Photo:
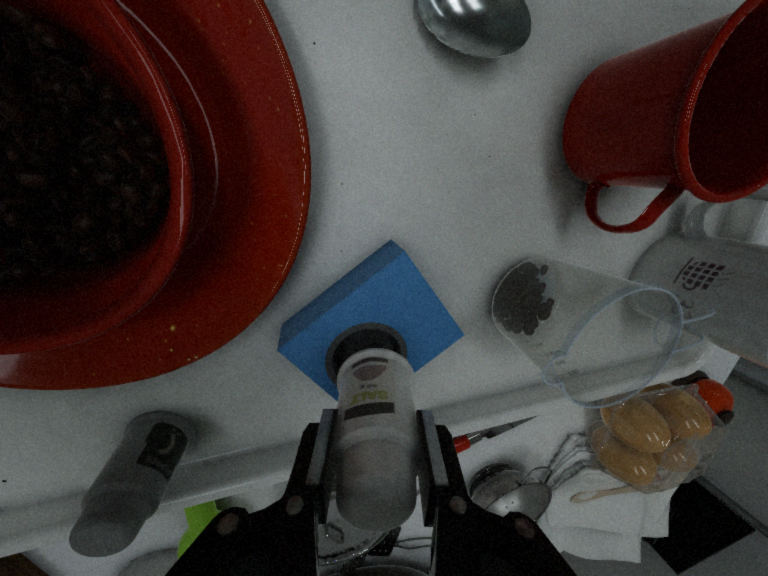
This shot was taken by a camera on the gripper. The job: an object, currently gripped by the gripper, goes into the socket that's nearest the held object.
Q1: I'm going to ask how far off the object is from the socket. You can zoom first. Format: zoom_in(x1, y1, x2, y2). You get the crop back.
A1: zoom_in(230, 286, 520, 576)
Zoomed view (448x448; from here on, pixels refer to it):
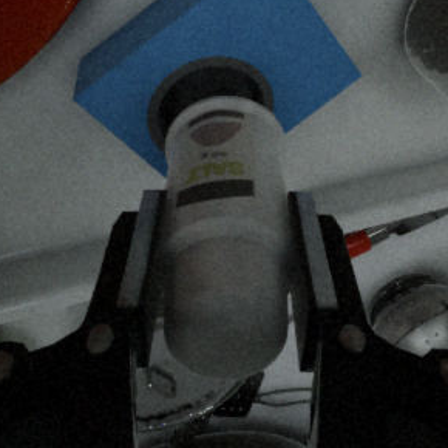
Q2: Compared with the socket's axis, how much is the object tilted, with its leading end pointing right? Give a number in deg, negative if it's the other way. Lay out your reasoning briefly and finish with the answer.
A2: Leading end at (225, 145)
50 mm back along its center line: (226, 266)
If it were straight, that would be at (262, 263)
The difference has a component of 35.8 px left
At about 3.72 px/mm, that's 35.8 / 3.72 = 9.6 mm
Its rear end leans asin(9.6 / 50) = 11° that way, so its leading end points right
Final answer: 11
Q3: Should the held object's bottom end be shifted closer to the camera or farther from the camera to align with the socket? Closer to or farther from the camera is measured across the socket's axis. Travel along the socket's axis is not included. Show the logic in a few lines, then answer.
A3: Leading end at (225, 145), socket at (212, 113)
Gap along the axis ≈ 26.6 mm
Pushed straight in, it lands at (213, 105)
Its miss has a component of 7.6 px closer to the camera
Scale that way ≈ 1.93 px/mm
Offset = 7.6 / 1.93 = 3.9 mm
Final answer: Farther
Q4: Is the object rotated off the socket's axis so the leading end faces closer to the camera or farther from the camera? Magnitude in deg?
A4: 3° farther
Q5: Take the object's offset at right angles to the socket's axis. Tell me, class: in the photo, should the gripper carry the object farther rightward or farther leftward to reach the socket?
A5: It should carry it farther leftward.
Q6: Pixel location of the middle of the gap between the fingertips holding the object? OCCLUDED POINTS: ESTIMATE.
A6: (225, 212)
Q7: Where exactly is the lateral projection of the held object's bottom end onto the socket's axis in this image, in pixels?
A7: (224, 154)
